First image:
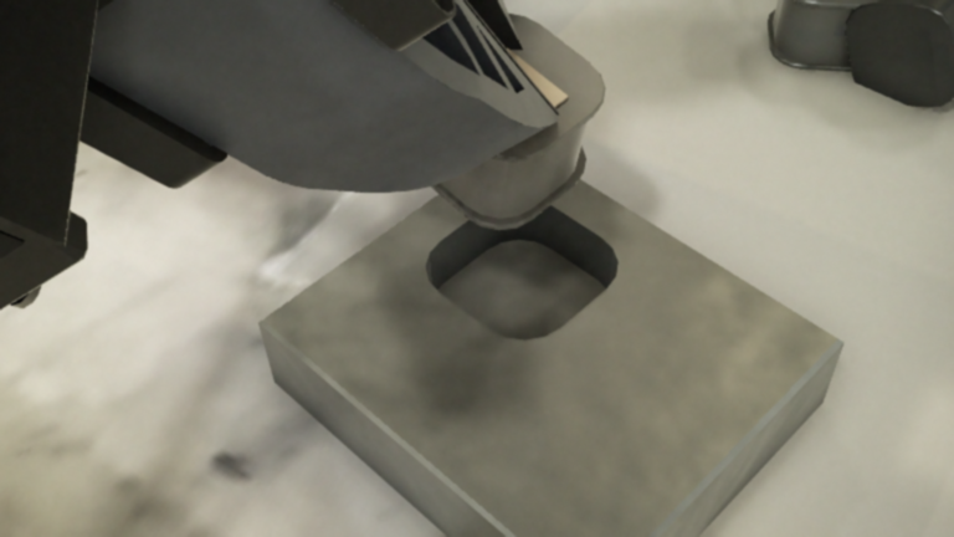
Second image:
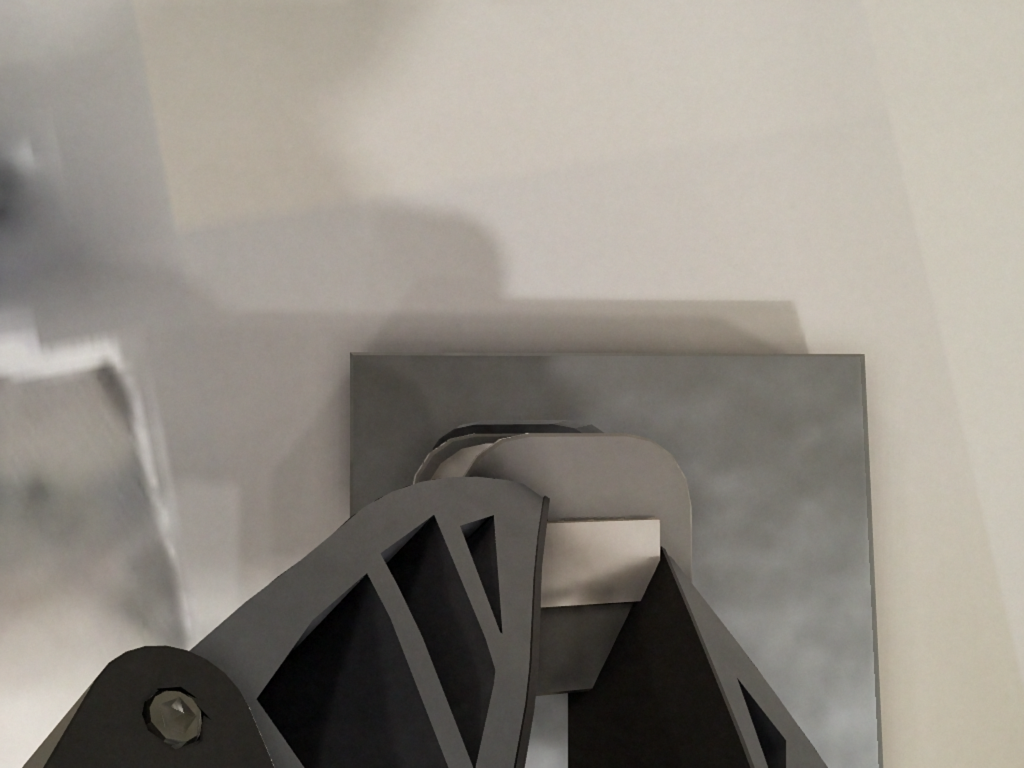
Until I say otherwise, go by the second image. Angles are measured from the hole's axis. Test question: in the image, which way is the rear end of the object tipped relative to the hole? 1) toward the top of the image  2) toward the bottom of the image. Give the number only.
2
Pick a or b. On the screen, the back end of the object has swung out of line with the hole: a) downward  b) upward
a
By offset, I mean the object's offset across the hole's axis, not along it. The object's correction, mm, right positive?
5 mm
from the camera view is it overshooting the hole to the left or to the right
to the left
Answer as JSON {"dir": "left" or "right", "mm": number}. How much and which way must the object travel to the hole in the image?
{"dir": "right", "mm": 5}
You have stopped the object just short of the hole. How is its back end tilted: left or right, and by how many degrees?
Right, 11.4°
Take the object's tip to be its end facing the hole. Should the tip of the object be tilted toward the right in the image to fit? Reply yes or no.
yes
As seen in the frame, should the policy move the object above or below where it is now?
Above
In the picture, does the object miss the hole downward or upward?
It misses downward in the picture.
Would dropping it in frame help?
No
